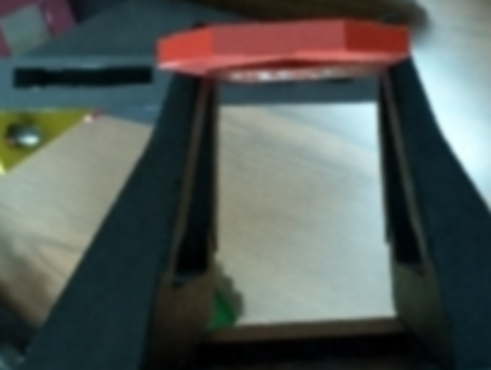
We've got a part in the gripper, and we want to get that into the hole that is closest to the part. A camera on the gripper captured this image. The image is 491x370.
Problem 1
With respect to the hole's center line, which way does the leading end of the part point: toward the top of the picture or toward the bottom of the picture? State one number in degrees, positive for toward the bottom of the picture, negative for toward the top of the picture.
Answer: 3
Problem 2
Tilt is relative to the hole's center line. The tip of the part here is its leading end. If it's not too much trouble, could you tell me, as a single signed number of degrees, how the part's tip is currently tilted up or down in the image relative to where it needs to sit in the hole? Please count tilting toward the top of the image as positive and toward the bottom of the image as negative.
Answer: -3°
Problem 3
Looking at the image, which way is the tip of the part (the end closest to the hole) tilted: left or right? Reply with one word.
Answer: right
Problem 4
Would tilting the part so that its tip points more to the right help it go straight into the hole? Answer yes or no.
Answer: no
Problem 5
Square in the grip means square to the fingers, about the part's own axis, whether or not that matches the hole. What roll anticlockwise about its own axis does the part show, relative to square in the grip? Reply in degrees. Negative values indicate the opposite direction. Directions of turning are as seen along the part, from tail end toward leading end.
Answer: 1
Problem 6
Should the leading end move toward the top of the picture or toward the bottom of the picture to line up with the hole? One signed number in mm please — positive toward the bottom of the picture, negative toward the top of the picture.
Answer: 0.6
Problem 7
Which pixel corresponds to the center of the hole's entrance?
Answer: (286, 73)
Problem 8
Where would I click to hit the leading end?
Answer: (302, 71)
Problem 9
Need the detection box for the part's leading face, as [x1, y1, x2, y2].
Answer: [235, 61, 368, 82]
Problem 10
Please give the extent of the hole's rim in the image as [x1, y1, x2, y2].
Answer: [219, 62, 353, 84]
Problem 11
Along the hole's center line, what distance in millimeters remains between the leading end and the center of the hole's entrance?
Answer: Can't tell exactly from nearly end-on: probably 0 to 15 mm. A side view would help.
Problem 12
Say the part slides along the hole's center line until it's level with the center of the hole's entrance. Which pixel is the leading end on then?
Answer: (302, 71)
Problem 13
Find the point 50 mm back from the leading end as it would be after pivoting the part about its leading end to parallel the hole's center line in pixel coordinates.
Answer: (303, 71)
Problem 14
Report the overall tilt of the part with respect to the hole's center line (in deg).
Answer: 4 degrees
